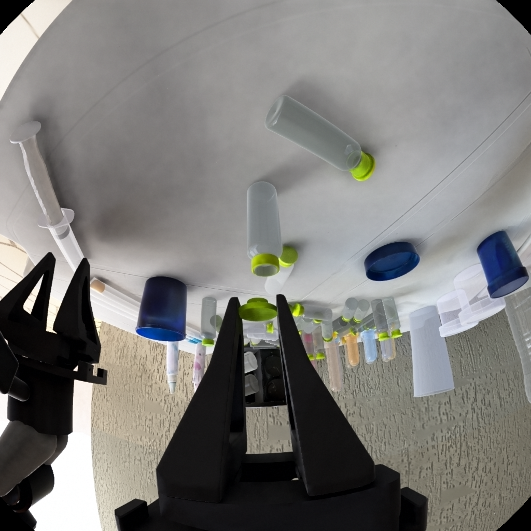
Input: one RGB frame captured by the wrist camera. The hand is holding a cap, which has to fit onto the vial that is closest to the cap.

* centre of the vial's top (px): [265, 270]
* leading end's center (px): [257, 301]
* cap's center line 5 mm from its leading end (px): [257, 311]
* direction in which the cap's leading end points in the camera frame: [-0.05, -0.85, 0.53]
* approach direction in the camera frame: [-0.05, -0.86, 0.51]
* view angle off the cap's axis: 66°
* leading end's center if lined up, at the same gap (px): [267, 305]
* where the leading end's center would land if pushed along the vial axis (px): [256, 265]

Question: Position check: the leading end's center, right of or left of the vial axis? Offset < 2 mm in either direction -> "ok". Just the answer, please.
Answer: left

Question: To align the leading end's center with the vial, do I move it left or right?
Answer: right

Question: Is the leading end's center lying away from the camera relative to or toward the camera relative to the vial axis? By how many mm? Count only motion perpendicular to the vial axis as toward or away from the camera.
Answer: 5 mm toward
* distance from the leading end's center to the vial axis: 7 mm
